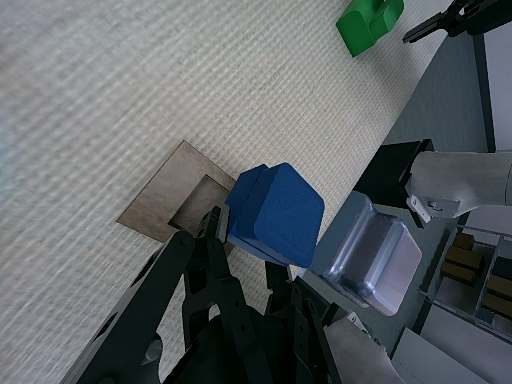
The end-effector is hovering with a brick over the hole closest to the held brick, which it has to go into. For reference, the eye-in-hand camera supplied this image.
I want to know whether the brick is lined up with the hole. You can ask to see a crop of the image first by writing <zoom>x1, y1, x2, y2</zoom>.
<zoom>80, 120, 300, 340</zoom>
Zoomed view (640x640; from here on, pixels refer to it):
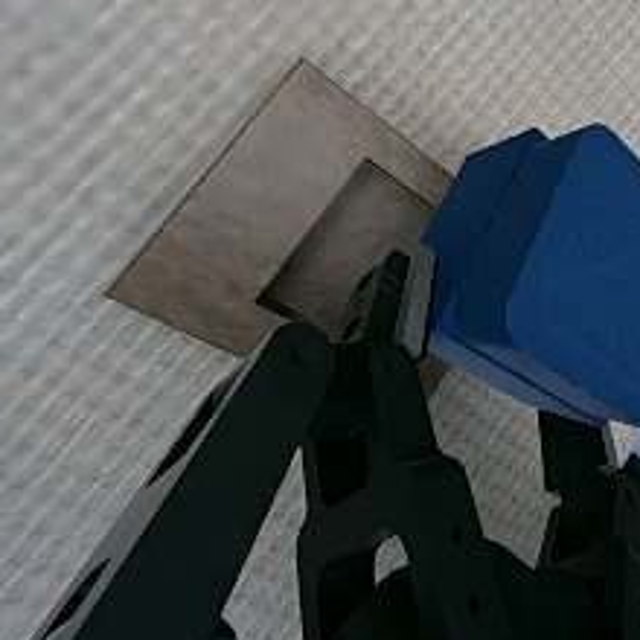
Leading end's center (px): (496, 279)
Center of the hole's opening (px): (384, 272)
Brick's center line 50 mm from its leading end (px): (605, 276)
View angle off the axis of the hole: 18°
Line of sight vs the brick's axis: 35°
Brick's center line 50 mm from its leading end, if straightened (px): (577, 329)
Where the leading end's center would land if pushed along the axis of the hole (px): (460, 257)
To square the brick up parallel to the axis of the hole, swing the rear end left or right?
Left
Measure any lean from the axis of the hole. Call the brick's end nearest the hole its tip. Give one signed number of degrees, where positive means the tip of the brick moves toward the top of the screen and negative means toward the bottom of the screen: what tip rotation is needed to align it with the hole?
14
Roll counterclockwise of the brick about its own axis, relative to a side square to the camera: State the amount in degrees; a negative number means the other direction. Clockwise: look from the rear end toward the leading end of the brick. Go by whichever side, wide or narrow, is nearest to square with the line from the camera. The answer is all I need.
-31
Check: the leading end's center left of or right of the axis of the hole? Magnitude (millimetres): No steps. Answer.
Right, 31.1 mm
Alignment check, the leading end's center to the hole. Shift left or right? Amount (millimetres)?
Left, 31.1 mm
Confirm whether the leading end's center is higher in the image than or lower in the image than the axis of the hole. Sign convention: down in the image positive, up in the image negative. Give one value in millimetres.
-2.4
